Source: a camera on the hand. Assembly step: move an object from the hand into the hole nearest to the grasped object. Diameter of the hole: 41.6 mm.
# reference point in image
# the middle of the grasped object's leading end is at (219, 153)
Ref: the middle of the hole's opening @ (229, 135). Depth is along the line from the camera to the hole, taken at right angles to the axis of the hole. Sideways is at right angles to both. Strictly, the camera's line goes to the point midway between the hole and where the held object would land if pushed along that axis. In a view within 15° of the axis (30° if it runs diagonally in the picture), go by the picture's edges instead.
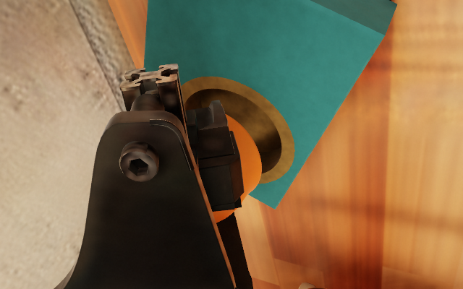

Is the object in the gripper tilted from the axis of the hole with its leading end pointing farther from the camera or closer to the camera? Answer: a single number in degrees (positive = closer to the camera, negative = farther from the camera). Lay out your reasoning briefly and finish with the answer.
Leading end at (219, 153)
10 mm back along its center line: (204, 166)
If it were straight, that would be at (207, 171)
The difference has a component of 1.8 px closer to the camera
At about 1.59 px/mm, that's 1.8 / 1.59 = 1.1 mm
Its tail end leans asin(1.1 / 10) = 6° that way, so its leading end points farther from the camera
=> -6

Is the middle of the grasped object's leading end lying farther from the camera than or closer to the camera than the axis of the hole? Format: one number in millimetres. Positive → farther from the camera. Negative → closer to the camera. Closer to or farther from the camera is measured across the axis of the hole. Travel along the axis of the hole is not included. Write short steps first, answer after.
Leading end at (219, 153), hole at (229, 135)
Gap along the axis ≈ 6.9 mm
Pushed straight in, it lands at (227, 142)
Its miss has a component of 6.8 px farther from the camera
Scale that way ≈ 1.68 px/mm
Offset = 6.8 / 1.68 = 4.0 mm
=> 4.0

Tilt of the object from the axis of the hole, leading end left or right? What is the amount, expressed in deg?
right, 11 degrees

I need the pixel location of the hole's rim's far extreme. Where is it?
(211, 161)

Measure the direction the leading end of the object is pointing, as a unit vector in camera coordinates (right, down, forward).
[0.54, -0.45, 0.72]

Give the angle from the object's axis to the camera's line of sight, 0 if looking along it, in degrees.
47 degrees
